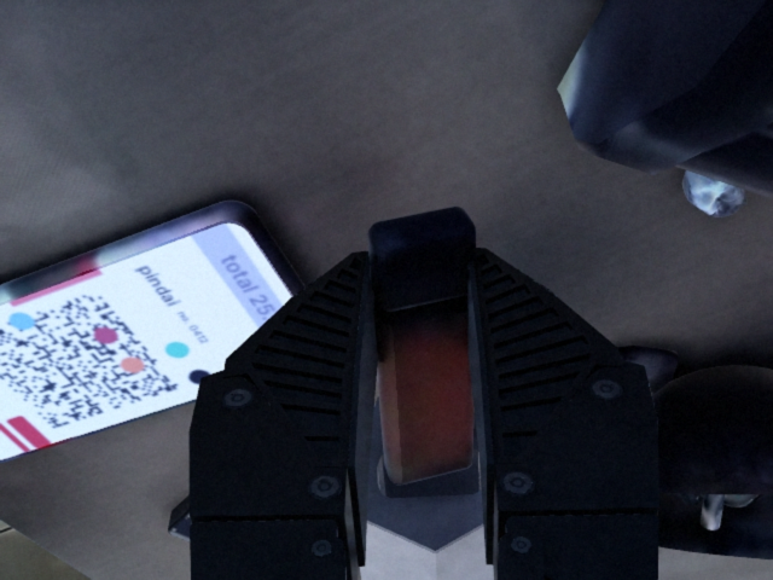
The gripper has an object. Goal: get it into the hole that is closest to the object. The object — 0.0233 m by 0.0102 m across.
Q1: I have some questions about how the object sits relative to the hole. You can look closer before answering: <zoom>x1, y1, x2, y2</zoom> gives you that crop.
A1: <zoom>250, 200, 630, 580</zoom>
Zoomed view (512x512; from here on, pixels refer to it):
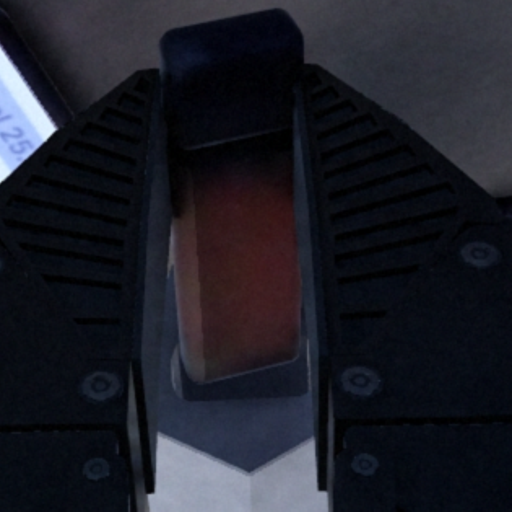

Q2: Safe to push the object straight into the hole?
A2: Not yet. Twist the object 14 deg clockwise, as seen from its tail end. Then slide it straight in.

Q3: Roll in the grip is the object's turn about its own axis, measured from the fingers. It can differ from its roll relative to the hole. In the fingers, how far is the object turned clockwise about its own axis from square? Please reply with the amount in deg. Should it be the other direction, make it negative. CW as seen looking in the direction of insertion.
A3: -16
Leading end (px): [240, 359]
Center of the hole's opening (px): [243, 366]
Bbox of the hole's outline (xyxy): [171, 332, 316, 401]
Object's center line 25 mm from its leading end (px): [238, 275]
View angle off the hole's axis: 37 deg
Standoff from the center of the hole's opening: 1.9 mm
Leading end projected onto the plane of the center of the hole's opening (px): [241, 365]
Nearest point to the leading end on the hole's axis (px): [243, 360]
